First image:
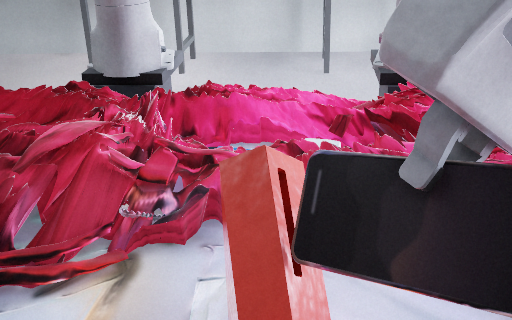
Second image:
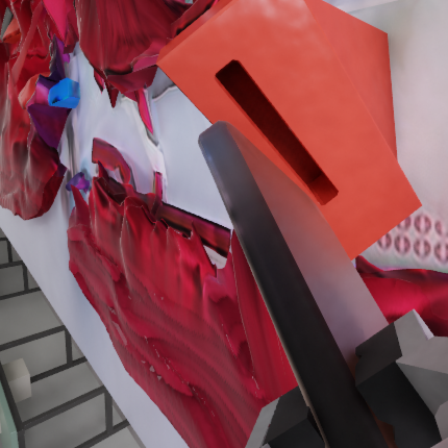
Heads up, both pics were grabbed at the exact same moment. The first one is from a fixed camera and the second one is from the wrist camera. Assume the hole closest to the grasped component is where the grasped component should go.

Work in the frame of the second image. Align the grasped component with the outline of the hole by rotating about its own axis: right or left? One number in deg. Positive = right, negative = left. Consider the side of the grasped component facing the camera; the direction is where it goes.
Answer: 1

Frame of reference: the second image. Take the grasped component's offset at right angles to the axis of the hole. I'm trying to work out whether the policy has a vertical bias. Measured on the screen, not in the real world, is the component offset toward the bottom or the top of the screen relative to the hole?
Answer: Bottom

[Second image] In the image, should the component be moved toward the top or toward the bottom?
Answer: Top

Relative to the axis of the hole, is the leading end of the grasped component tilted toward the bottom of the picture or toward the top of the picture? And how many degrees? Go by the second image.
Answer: Up, 22°
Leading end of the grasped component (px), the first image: (302, 205)
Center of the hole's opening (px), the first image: (289, 220)
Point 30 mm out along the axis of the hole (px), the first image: (326, 209)
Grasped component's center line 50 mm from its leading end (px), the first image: (366, 216)
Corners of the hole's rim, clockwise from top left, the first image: (277, 166), (285, 170), (302, 277), (294, 276)
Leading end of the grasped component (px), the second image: (265, 171)
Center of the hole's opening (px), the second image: (285, 143)
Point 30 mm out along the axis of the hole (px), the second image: (306, 171)
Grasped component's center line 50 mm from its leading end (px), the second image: (326, 279)
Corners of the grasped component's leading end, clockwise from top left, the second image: (200, 134), (224, 115), (309, 195), (292, 207)
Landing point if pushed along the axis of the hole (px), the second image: (257, 154)
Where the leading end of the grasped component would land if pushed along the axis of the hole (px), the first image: (279, 212)

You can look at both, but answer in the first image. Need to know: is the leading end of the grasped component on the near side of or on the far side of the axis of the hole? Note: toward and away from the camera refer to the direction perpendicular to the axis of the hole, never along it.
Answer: Near side

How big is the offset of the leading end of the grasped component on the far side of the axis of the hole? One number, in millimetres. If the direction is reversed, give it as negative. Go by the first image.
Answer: -10.8
